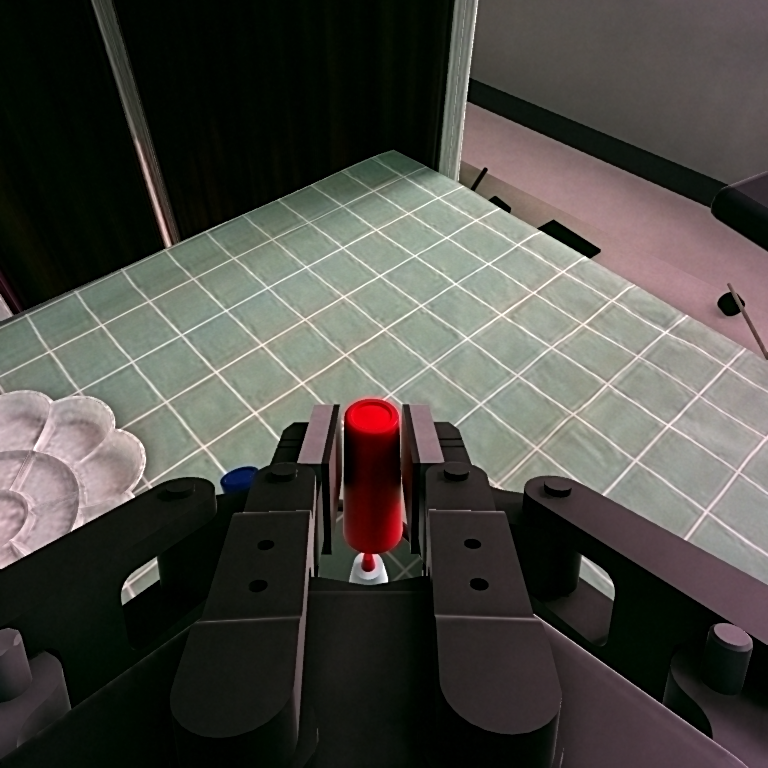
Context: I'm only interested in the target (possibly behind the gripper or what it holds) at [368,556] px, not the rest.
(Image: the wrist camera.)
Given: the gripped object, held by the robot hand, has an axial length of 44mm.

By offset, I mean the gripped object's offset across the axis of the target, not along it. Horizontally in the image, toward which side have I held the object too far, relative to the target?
The right.
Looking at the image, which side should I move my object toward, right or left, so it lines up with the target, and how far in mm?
Left, 1.6 mm
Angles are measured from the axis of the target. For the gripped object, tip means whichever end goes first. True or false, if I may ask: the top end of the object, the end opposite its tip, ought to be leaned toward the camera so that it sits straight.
True
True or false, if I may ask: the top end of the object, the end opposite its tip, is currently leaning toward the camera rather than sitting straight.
False
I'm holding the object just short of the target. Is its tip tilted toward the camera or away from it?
Toward the camera.
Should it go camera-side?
No.
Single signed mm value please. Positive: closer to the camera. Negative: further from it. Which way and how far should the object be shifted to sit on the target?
-4.1
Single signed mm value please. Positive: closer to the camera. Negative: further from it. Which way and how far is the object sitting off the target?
4.1
